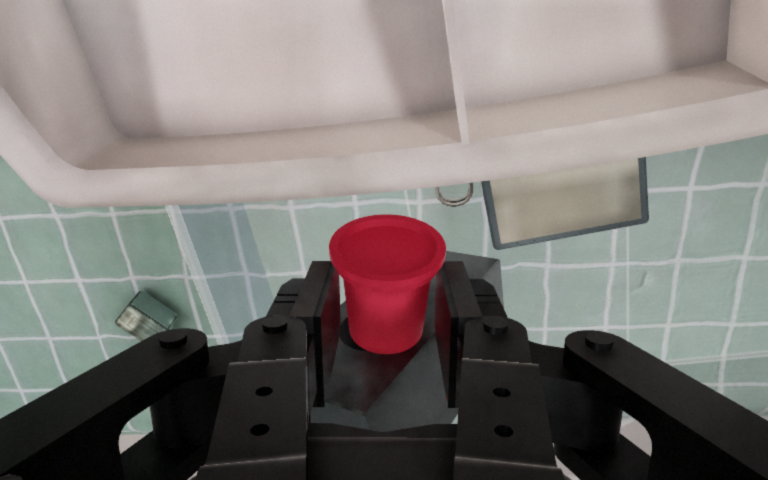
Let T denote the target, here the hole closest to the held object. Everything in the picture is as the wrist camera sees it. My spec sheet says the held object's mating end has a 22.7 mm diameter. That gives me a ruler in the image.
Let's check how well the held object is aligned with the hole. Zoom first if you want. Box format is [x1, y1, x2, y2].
[270, 220, 530, 480]
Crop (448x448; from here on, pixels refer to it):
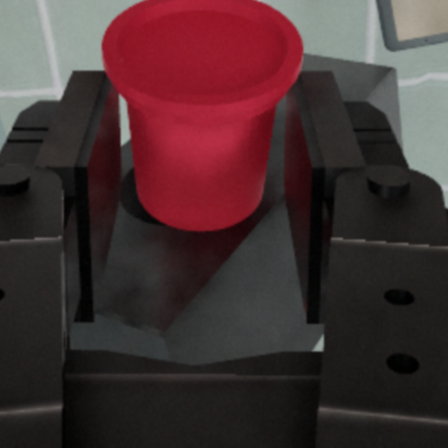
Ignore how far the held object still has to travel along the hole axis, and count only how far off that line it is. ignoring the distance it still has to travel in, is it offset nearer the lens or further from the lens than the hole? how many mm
nearer the lens, 7 mm
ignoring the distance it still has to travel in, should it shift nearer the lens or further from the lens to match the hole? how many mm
further from the lens, 7 mm
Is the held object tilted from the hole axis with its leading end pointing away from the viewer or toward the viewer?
away
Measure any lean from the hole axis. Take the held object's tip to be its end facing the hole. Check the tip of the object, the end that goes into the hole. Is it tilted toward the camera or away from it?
Away from it
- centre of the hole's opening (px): (187,181)
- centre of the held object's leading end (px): (199,194)
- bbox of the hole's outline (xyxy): [118, 143, 256, 225]
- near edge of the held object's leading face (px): (207,237)
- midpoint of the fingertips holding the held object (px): (202,145)
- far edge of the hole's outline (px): (180,145)
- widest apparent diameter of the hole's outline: 140 px
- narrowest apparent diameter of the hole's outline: 80 px
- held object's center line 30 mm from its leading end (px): (202,44)
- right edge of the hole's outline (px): (255,168)
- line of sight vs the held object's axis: 47 deg
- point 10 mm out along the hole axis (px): (177,133)
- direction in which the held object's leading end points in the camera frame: [-0.01, 0.83, 0.56]
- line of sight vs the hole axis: 56 deg
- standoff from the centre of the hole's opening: 2 mm
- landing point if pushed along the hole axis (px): (201,204)
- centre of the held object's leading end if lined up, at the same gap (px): (185,172)
